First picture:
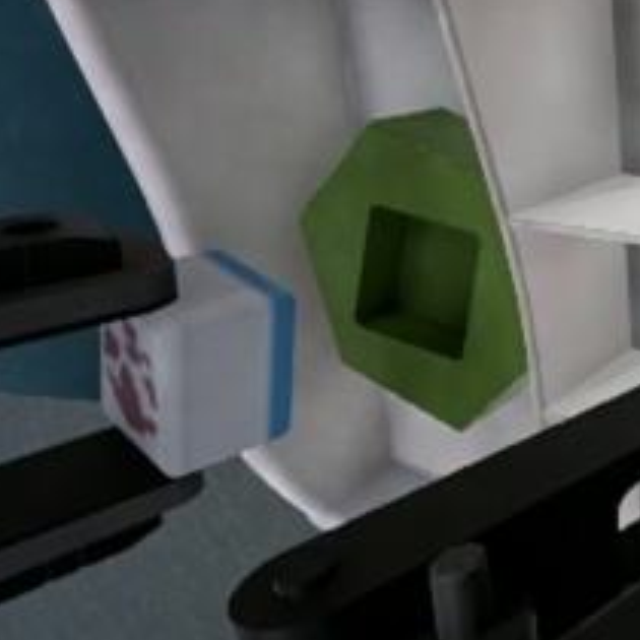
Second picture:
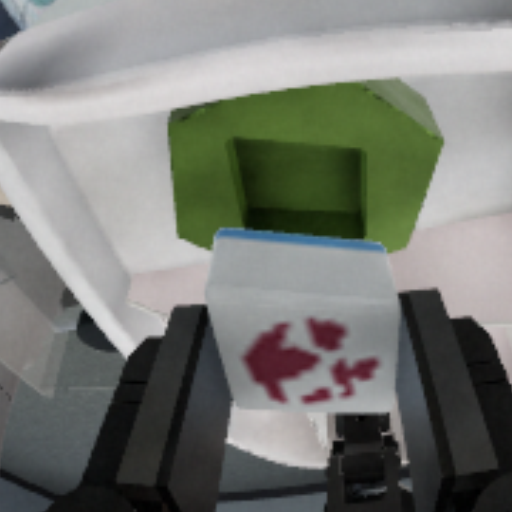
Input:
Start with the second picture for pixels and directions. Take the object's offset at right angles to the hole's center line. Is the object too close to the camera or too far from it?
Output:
Too close

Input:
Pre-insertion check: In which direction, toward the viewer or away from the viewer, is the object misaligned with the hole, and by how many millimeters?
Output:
Toward the viewer, 3.2 mm

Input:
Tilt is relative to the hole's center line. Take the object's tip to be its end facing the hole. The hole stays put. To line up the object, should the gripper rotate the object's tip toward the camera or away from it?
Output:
Rotate the tip 12° toward the camera.

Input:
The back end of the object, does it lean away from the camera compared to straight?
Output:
No
